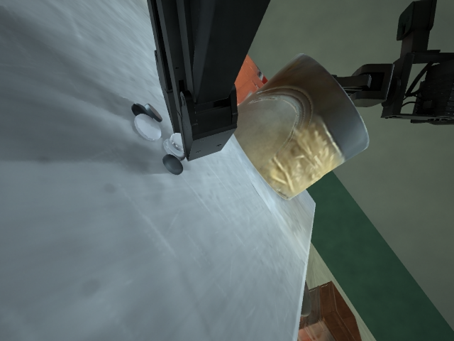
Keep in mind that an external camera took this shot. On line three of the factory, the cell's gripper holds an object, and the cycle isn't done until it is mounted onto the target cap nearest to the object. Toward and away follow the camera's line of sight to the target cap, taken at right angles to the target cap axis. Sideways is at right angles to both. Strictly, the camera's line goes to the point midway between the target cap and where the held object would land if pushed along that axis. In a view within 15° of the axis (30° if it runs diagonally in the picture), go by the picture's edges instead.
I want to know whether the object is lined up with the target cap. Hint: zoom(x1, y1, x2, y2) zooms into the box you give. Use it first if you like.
zoom(130, 100, 230, 200)
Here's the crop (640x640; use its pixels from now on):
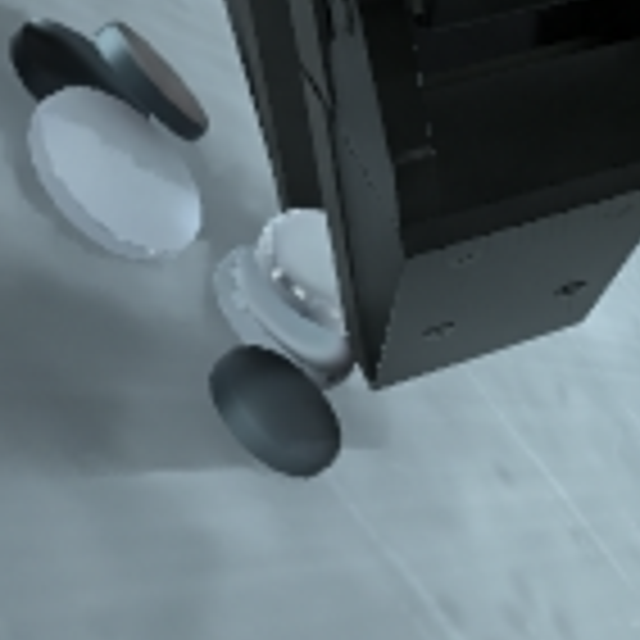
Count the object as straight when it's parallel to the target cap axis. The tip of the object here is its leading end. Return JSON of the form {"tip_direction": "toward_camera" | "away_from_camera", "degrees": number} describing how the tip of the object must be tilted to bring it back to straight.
{"tip_direction": "toward_camera", "degrees": 10}
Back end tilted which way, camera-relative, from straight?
Toward the camera.
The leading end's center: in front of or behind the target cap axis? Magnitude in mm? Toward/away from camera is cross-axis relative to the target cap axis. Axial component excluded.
1 mm behind
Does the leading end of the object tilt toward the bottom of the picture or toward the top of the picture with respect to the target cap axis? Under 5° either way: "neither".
Down
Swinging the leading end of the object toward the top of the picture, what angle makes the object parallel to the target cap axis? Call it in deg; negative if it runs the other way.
15
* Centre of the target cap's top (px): (298, 308)
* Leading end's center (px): (337, 280)
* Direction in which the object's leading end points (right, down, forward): [-0.54, 0.65, 0.54]
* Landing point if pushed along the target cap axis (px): (303, 310)
